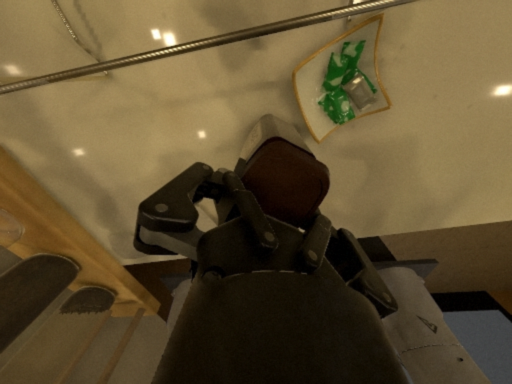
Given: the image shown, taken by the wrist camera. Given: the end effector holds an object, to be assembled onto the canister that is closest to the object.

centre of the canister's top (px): (270, 186)
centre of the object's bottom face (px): (272, 197)
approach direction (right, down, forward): [0.00, -0.58, 0.82]
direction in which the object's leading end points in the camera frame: [0.12, -0.59, 0.80]
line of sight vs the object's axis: 38°
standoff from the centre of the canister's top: 18.2 mm
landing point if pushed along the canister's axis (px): (270, 186)
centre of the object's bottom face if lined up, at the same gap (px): (272, 197)

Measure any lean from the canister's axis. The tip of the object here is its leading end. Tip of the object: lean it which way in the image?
Left

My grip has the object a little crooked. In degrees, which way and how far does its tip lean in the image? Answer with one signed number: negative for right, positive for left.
-7°
